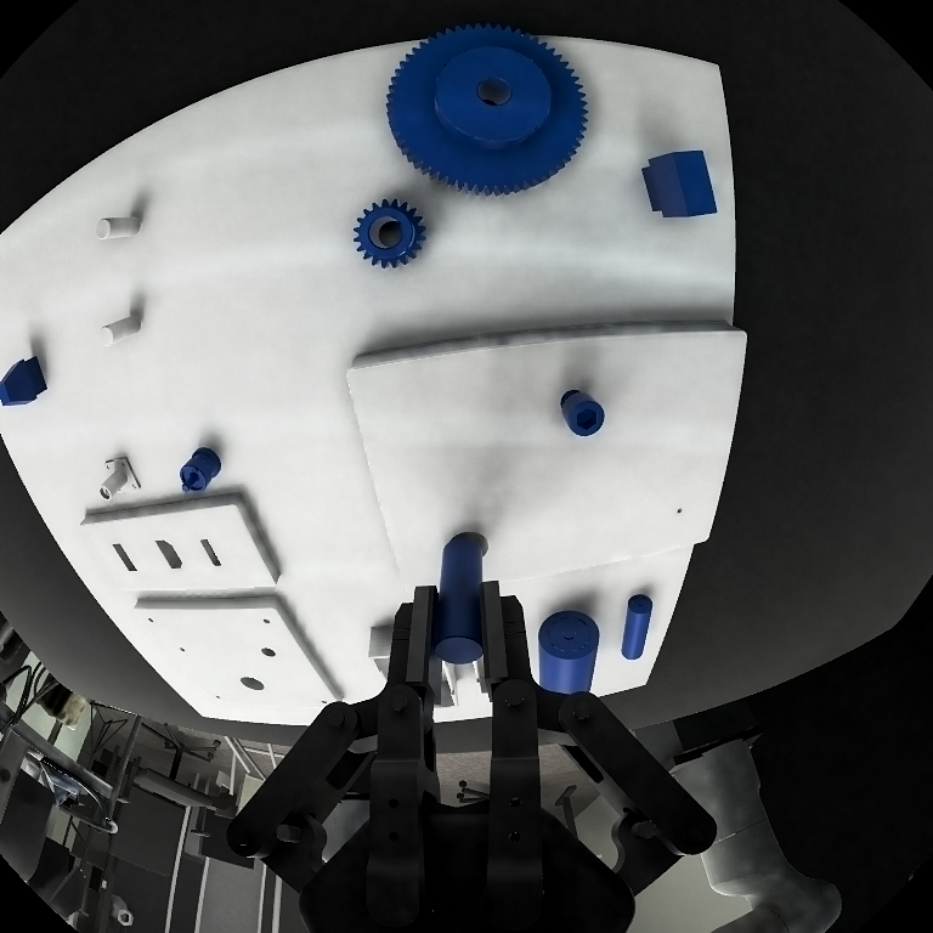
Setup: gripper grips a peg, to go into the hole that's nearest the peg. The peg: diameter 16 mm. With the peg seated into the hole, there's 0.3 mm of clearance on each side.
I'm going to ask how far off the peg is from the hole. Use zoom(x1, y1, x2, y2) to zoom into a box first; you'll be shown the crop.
zoom(350, 480, 550, 680)
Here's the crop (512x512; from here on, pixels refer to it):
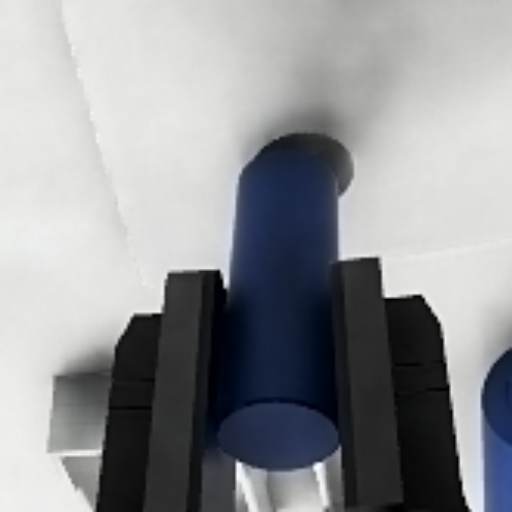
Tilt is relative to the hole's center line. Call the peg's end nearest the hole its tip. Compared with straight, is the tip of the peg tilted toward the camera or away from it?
The tip is tilted 2° away from the camera.
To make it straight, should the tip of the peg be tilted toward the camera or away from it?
The tip should be tilted 2° toward the camera.
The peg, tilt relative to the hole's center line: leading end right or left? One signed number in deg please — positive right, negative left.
5
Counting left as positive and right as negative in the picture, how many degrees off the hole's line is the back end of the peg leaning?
5°
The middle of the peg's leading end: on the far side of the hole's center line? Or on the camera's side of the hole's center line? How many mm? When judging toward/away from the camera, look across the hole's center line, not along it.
0.9 mm to the camera's side
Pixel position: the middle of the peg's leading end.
[287, 186]
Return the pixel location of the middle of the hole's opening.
[302, 173]
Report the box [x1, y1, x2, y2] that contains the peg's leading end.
[237, 147, 338, 223]
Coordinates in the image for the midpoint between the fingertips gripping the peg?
[282, 342]
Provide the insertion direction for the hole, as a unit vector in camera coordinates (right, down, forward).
[-0.07, -0.50, 0.86]
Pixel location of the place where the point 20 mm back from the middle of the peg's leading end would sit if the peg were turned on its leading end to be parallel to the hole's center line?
[297, 277]
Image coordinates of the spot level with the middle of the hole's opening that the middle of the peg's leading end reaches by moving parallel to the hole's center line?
[286, 170]
